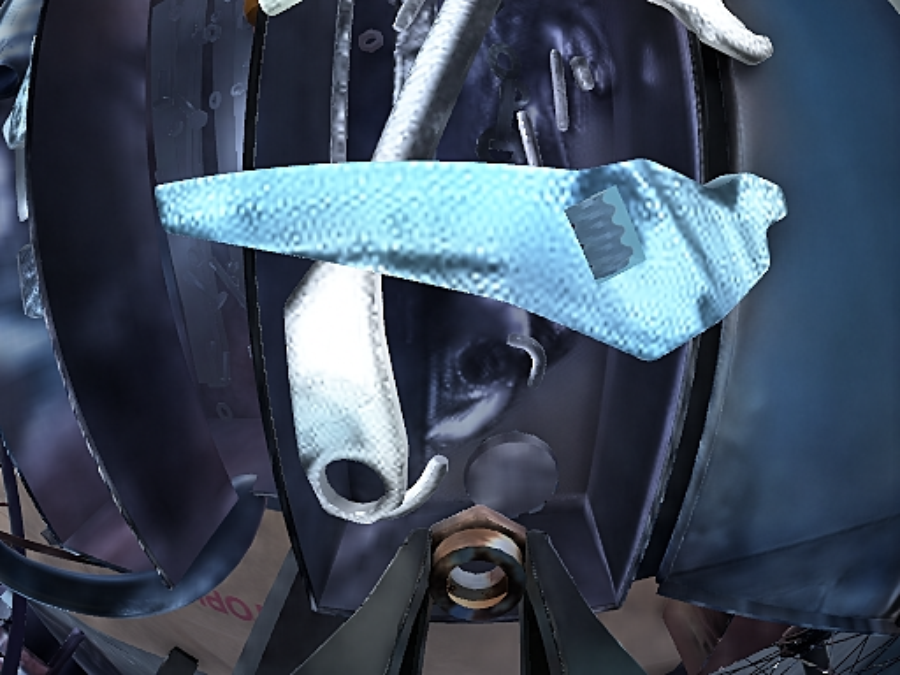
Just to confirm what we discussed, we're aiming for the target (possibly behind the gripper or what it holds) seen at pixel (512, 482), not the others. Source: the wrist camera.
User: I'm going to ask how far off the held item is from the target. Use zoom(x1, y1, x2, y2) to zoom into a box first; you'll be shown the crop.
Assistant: zoom(350, 410, 610, 670)
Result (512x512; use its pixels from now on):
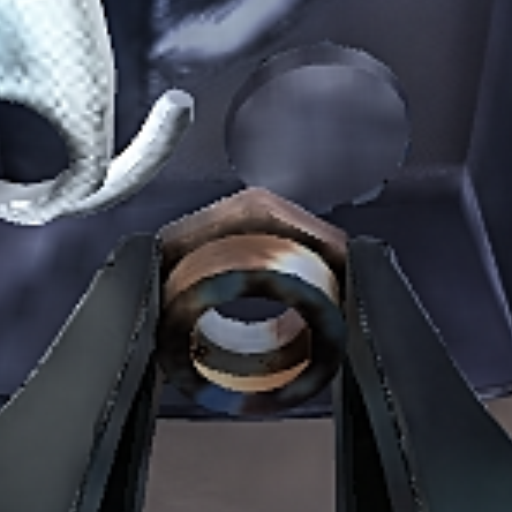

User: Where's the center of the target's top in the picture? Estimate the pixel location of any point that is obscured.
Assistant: (320, 144)

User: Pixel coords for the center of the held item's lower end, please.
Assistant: (251, 277)

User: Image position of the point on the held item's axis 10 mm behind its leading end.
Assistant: (251, 318)

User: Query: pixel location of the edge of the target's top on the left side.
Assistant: (227, 155)

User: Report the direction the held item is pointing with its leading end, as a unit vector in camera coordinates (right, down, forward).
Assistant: [0.07, -0.01, 1.00]

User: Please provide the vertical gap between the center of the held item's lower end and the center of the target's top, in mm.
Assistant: 30.3

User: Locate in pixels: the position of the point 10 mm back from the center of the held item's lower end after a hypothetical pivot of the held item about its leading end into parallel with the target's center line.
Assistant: (253, 333)

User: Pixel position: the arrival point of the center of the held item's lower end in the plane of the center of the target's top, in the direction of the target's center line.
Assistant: (246, 144)

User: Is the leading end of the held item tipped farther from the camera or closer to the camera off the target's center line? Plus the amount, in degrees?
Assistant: 15 degrees farther

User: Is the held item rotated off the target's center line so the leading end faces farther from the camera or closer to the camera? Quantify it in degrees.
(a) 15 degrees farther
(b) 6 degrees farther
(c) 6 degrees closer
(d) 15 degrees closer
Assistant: a

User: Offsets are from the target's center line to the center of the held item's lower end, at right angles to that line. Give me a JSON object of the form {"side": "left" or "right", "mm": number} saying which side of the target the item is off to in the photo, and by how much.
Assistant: {"side": "left", "mm": 11.9}
